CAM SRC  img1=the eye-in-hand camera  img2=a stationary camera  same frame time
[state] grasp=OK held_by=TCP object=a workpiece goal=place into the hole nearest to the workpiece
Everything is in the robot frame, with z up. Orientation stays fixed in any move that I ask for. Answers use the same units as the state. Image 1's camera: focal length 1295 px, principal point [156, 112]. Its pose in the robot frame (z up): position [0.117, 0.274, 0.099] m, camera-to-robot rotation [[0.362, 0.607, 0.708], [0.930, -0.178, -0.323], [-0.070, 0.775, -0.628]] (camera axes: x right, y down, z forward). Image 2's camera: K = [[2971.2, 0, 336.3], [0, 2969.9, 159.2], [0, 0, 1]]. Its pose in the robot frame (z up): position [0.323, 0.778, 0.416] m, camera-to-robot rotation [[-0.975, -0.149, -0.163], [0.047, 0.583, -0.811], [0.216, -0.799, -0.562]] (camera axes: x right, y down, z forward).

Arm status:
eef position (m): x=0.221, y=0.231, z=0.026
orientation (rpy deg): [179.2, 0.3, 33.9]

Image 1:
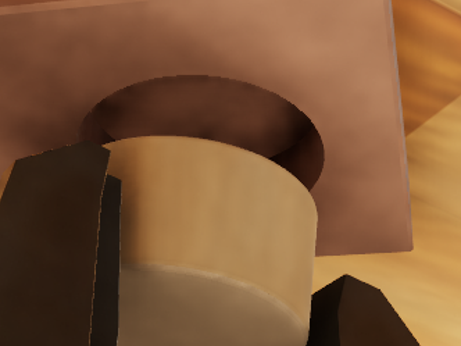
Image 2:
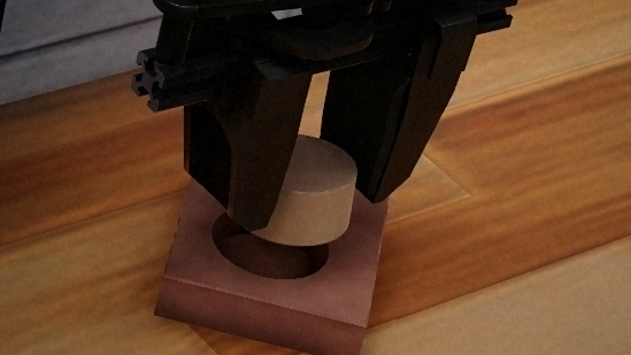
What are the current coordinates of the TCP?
x=0.221, y=0.231, z=0.026
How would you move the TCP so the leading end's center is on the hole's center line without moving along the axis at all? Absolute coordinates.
x=0.224, y=0.231, z=0.026
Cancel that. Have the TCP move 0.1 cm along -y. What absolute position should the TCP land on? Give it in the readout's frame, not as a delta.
x=0.221, y=0.230, z=0.026
